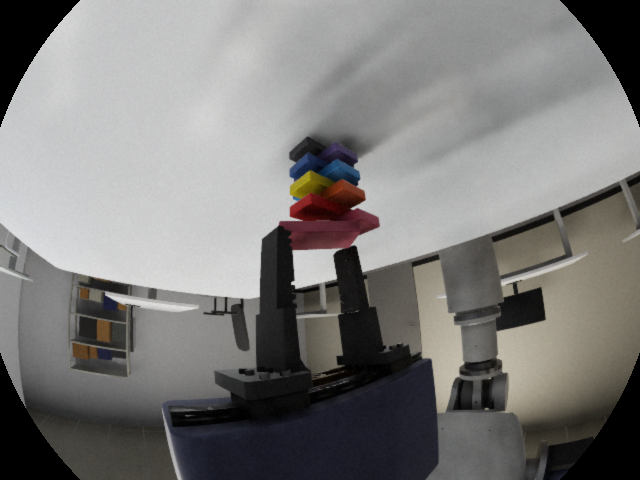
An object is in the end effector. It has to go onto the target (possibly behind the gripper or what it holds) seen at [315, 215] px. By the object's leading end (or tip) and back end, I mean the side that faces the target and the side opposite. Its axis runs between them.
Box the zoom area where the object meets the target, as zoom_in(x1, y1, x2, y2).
zoom_in(220, 160, 350, 290)
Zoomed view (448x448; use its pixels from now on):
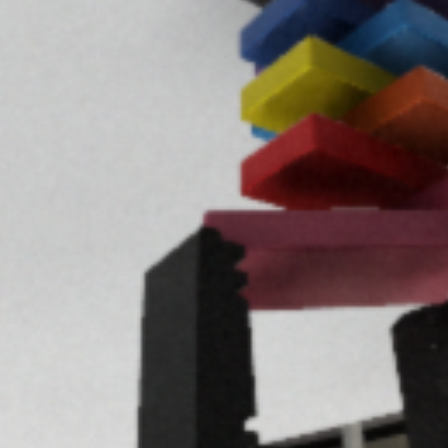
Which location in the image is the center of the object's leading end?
[333, 243]
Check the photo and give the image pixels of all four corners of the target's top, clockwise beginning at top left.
[235, 197], [314, 147], [424, 188], [342, 229]
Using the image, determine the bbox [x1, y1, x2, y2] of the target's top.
[235, 147, 424, 229]
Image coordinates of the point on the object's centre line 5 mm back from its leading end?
[338, 270]
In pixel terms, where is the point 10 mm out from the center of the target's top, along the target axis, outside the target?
[333, 250]
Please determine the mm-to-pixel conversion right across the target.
6.2
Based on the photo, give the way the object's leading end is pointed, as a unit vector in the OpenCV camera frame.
[-0.18, -0.86, 0.47]
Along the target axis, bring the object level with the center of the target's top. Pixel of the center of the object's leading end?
[330, 191]
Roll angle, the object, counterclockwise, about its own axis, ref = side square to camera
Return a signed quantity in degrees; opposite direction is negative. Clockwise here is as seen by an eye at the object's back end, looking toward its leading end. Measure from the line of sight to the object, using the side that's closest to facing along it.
-20.3
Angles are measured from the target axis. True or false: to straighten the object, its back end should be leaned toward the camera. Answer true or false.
false
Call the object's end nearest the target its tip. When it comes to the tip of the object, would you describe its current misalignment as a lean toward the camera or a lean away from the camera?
Away
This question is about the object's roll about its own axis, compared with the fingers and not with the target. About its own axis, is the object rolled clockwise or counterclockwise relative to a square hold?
counterclockwise
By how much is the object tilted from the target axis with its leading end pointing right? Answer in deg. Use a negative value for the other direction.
-7.2
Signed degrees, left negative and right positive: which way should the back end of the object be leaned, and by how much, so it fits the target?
-7.2°
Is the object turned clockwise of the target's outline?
No.
